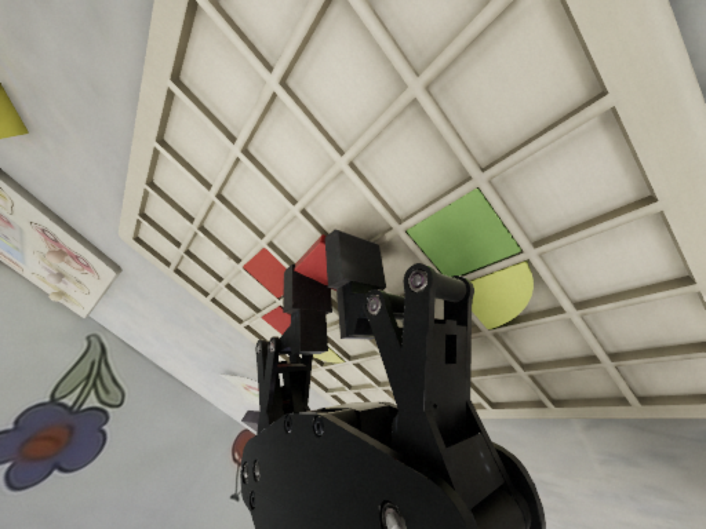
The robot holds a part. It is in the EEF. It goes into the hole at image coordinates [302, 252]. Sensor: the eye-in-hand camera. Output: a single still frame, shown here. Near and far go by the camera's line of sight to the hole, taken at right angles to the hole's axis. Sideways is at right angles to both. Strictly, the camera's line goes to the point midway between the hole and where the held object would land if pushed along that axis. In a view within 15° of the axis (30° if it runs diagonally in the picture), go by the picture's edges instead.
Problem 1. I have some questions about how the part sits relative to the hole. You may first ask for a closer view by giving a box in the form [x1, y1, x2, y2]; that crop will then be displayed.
[230, 140, 550, 460]
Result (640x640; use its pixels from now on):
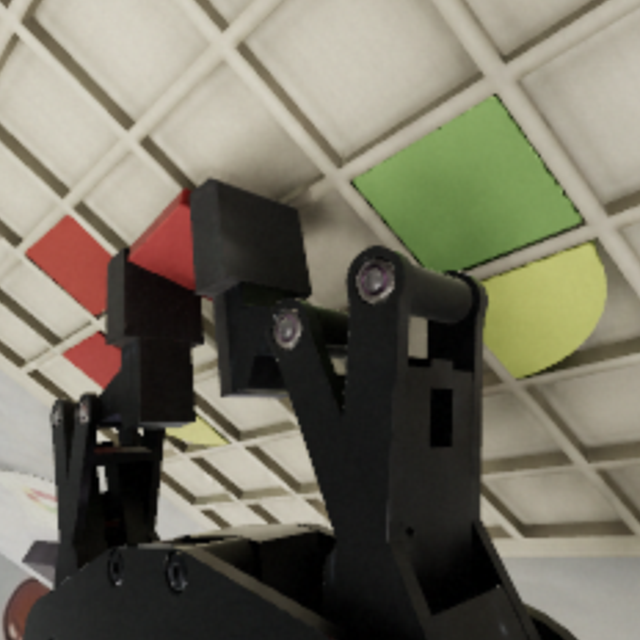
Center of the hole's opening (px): [143, 224]
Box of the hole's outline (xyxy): [71, 149, 222, 285]
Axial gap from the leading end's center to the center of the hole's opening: 7.0 mm
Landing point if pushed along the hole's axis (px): [224, 227]
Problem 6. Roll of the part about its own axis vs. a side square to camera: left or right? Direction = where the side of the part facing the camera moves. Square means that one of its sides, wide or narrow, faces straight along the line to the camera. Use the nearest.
Right
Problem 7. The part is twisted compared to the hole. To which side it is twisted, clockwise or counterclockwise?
Counterclockwise
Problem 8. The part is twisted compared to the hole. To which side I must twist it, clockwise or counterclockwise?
Clockwise
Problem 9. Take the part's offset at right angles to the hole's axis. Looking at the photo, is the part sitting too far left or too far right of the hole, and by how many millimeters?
Too far right, 14.1 mm
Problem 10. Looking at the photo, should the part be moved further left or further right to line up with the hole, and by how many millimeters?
Further left, 14.1 mm
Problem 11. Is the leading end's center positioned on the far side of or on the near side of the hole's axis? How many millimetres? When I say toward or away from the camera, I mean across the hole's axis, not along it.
Near side, 13.9 mm
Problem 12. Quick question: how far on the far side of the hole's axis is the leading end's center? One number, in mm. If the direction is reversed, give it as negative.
-13.9
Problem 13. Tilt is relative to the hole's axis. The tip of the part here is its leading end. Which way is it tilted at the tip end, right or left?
left
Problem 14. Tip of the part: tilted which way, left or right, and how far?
20° to the left
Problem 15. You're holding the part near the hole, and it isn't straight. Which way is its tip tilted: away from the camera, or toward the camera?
toward
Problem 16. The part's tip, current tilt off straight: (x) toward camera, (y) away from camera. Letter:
x
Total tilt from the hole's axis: 21°
